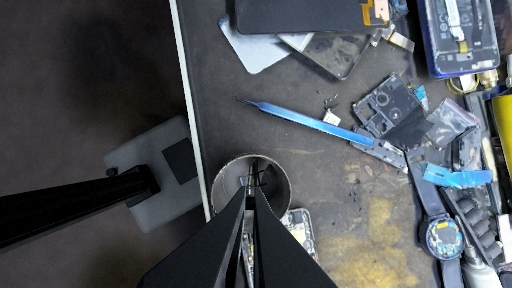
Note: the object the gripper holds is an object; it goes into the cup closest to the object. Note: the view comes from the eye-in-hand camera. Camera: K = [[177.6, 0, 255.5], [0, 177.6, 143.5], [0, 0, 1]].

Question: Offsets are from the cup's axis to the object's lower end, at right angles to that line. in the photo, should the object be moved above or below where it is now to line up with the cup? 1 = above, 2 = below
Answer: 1

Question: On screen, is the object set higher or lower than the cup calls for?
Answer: lower

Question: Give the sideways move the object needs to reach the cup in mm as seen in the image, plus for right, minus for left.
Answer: +1.2 mm
